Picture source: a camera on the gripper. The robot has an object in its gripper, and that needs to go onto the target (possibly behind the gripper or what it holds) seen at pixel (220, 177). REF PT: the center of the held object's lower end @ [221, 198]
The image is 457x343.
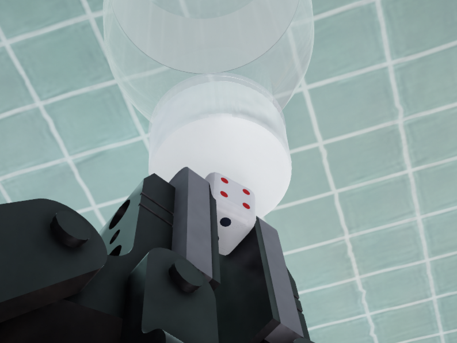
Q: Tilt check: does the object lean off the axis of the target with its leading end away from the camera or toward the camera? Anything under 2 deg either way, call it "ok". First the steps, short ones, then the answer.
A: Leading end at [221, 198]
10 mm back along its center line: [219, 226]
If it were straight, that would be at [223, 229]
The difference has a component of 3.2 px toward the camera
At about 3.99 px/mm, that's 3.2 / 3.99 = 0.8 mm
Its rear end leans asin(0.8 / 10) = 5° that way, so its leading end points away from the camera
Answer: Away
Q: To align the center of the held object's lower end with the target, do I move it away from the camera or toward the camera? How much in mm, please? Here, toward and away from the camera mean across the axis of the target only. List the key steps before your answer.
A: Leading end at [221, 198], target at [220, 177]
Gap along the axis ≈ 3.9 mm
Pushed straight on, it lands at [220, 186]
Its miss has a component of 8.8 px away from the camera
Scale that way ≈ 3.88 px/mm
Offset = 8.8 / 3.88 = 2.3 mm
Answer: 2.3 mm toward
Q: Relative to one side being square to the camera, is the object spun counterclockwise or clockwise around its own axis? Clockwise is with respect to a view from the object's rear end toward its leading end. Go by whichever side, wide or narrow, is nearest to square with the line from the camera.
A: Clockwise
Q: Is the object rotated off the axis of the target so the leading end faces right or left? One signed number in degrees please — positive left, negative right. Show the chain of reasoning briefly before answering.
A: Leading end at [221, 198]
10 mm back along its center line: [219, 226]
If it were straight, that would be at [223, 229]
The difference has a component of 3.6 px left
At about 5.17 px/mm, that's 3.6 / 5.17 = 0.7 mm
Its rear end leans asin(0.7 / 10) = 4° that way, so its leading end points right
Answer: -4
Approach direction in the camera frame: [-0.04, -0.59, 0.81]
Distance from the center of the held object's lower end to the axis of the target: 2.3 mm
